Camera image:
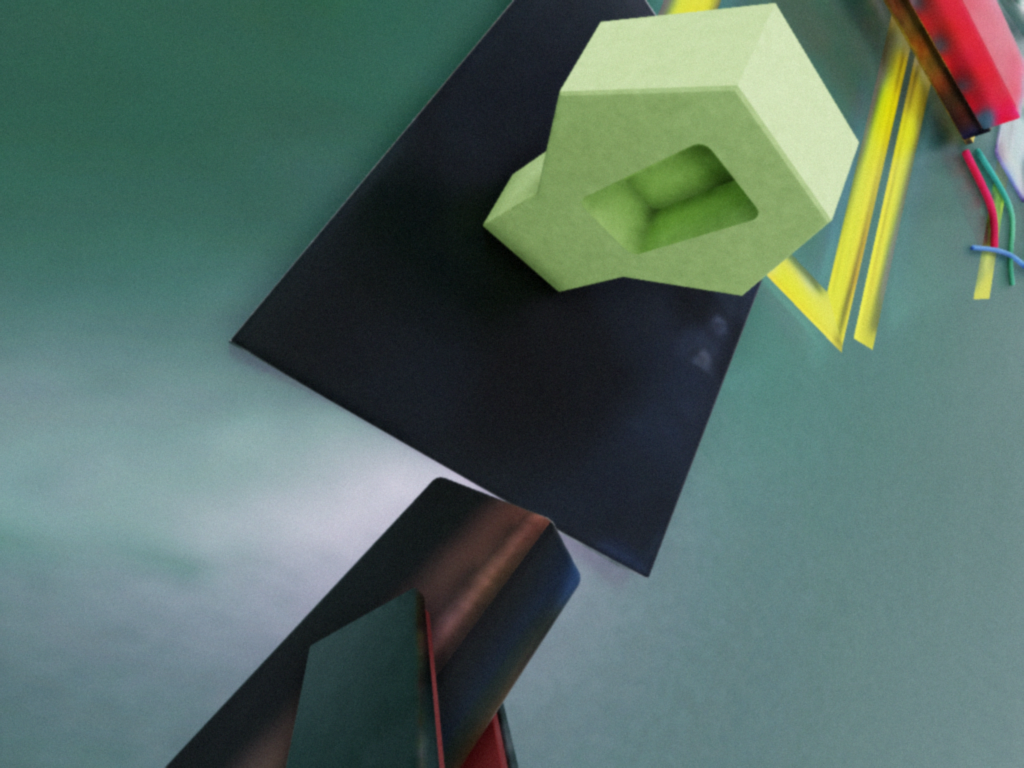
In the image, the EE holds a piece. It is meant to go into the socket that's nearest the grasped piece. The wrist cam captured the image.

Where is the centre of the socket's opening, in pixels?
(661, 208)
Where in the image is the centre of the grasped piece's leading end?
(507, 521)
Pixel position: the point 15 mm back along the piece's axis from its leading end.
(470, 568)
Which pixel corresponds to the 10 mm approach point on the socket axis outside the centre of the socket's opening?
(647, 237)
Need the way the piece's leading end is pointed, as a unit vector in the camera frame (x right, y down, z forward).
[0.60, -0.63, 0.50]
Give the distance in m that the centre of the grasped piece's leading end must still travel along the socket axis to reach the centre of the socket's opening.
0.0892 m
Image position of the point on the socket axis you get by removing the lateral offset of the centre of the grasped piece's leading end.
(515, 519)
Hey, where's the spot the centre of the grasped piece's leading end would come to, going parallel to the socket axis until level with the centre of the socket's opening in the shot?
(636, 249)
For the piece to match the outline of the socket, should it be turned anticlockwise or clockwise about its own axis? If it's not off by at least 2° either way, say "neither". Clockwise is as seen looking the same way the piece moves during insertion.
anticlockwise
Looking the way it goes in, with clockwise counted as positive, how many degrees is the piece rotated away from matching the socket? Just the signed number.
+16
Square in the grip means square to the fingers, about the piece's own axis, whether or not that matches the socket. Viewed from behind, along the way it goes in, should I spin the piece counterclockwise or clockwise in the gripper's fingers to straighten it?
counterclockwise
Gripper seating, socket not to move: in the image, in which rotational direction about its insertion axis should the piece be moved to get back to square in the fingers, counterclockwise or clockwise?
Counterclockwise
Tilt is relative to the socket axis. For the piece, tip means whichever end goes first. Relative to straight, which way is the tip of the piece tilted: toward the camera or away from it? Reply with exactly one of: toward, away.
away
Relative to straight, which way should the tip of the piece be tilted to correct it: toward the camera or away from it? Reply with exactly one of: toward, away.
toward
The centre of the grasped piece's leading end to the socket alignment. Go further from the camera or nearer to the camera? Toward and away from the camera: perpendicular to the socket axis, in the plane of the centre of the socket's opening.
nearer
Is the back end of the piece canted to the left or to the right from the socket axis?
left
